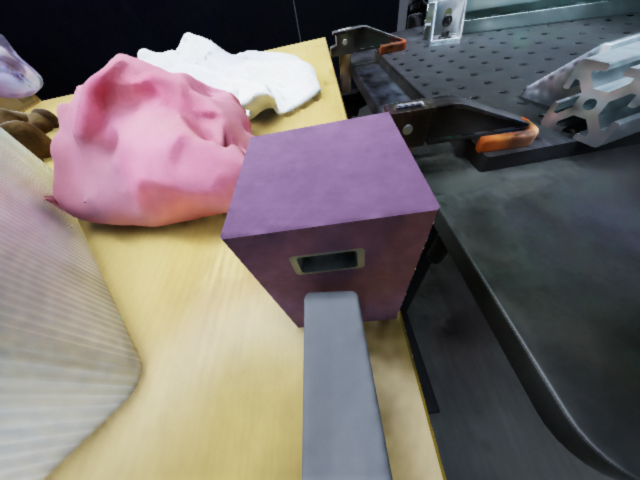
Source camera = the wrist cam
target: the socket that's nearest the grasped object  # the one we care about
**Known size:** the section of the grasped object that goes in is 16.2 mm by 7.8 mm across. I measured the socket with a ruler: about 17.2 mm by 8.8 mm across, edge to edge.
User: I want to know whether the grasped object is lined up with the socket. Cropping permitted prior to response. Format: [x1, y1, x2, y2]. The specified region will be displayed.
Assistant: [160, 140, 500, 480]
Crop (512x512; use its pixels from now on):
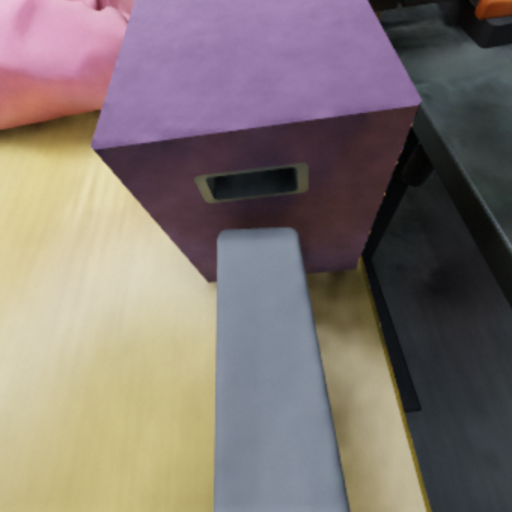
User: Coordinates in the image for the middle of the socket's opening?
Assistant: [253, 184]
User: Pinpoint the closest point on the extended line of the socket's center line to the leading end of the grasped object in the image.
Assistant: [255, 211]
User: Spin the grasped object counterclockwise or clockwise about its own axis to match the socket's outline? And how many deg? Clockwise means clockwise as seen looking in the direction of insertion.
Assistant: counterclockwise, 2°
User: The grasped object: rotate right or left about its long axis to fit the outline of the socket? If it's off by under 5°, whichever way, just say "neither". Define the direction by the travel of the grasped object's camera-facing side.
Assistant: neither
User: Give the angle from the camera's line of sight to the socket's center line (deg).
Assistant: 59°
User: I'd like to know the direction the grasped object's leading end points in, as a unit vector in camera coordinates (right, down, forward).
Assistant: [-0.03, -0.68, 0.73]
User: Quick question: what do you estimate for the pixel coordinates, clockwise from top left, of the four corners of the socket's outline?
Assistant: [204, 178], [297, 166], [298, 190], [214, 200]
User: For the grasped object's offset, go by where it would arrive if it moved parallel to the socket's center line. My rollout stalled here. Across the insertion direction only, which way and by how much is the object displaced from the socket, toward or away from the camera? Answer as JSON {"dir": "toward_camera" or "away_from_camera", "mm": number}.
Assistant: {"dir": "away_from_camera", "mm": 11.2}
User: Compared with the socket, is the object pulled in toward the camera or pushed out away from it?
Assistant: Pushed out
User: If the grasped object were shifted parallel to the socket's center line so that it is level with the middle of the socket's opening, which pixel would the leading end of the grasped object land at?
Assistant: [255, 211]
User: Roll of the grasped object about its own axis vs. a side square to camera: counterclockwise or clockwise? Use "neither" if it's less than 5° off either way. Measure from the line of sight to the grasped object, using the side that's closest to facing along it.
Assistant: neither
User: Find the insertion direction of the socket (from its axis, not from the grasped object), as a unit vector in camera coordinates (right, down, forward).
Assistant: [-0.04, -0.79, 0.61]
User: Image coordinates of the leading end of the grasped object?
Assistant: [256, 235]
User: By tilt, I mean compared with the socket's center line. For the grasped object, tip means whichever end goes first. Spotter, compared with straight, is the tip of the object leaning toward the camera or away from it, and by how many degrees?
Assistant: Away from the camera, 10°
